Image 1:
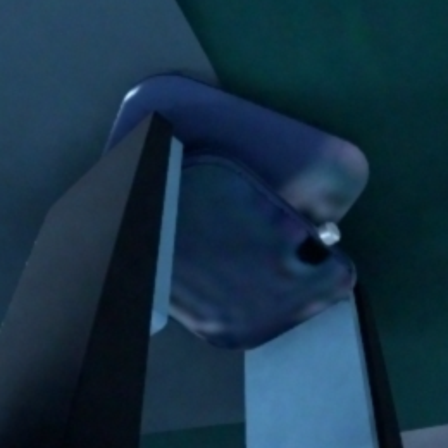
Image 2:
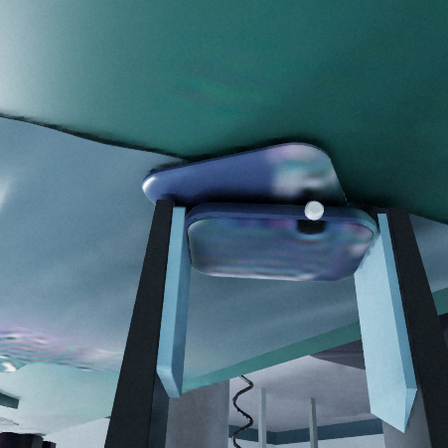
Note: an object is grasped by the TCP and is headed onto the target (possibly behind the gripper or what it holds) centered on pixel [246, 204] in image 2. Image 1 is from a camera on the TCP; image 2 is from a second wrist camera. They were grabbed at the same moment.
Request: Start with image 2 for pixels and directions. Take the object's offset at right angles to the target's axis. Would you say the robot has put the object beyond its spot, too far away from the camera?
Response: Yes
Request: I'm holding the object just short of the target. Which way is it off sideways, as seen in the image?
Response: Right.
